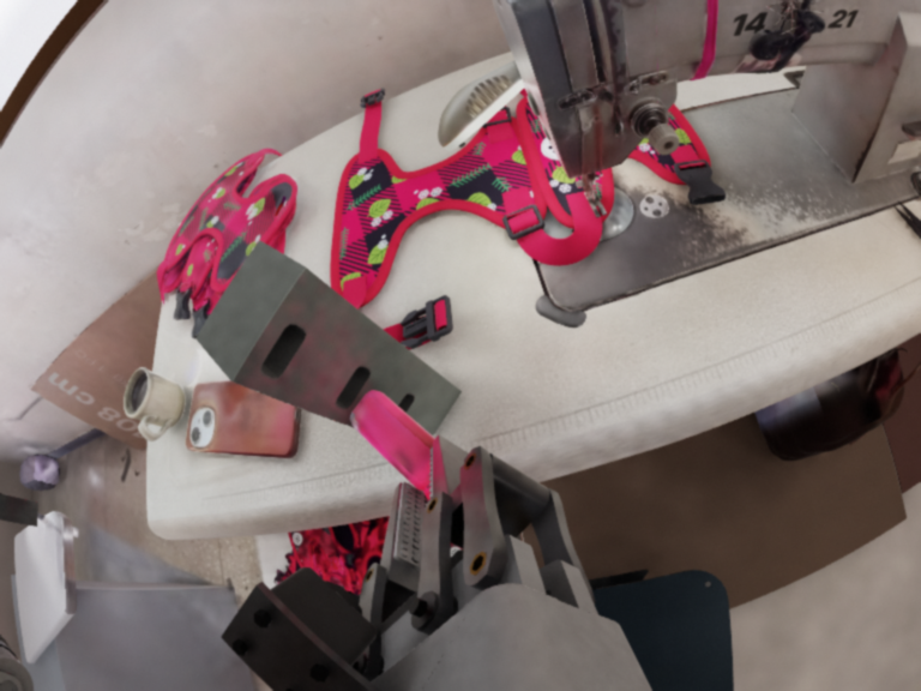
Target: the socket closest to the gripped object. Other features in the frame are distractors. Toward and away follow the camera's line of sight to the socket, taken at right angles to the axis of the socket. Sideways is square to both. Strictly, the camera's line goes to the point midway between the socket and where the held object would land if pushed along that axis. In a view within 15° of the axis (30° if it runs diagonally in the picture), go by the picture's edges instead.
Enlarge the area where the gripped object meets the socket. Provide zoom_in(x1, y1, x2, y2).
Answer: zoom_in(280, 310, 460, 490)
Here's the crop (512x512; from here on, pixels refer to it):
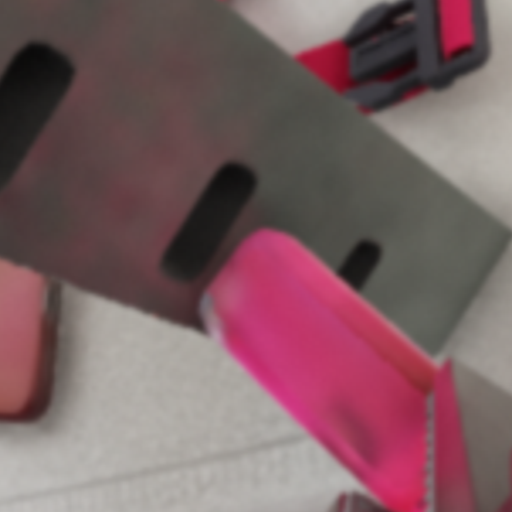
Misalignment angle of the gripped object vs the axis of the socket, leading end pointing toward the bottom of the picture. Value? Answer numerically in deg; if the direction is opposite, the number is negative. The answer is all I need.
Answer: -5
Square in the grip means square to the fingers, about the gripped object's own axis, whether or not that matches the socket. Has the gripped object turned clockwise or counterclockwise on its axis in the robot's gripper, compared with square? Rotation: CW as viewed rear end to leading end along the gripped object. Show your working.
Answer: Across its leading end, its midline runs from [204, 310] to [265, 228]
Square in the fingers, that would run from [211, 311] to [258, 226]
So it's rolled about 13° clockwise
Final answer: clockwise
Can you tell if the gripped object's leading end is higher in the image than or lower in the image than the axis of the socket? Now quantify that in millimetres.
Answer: 4.1 mm lower
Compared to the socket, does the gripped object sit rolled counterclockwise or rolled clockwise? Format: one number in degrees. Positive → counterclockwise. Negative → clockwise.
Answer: 0
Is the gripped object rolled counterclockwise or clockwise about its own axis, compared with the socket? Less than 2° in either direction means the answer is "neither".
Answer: neither
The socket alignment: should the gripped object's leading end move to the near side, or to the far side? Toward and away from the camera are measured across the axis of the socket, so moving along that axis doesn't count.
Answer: near side
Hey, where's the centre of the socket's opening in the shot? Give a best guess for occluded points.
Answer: [209, 222]
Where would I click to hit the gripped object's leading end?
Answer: [234, 269]
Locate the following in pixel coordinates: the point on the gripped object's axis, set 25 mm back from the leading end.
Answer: [318, 348]
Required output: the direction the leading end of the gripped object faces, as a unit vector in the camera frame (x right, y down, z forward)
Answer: [-0.72, -0.50, 0.48]
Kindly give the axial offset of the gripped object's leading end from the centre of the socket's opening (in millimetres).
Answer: 4.9
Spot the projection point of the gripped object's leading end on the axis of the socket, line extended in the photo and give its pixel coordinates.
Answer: [226, 235]
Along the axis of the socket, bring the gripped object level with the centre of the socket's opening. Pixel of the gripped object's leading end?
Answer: [218, 256]
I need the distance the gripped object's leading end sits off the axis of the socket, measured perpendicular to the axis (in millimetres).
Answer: 9.9
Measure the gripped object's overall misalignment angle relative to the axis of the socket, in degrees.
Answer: 5
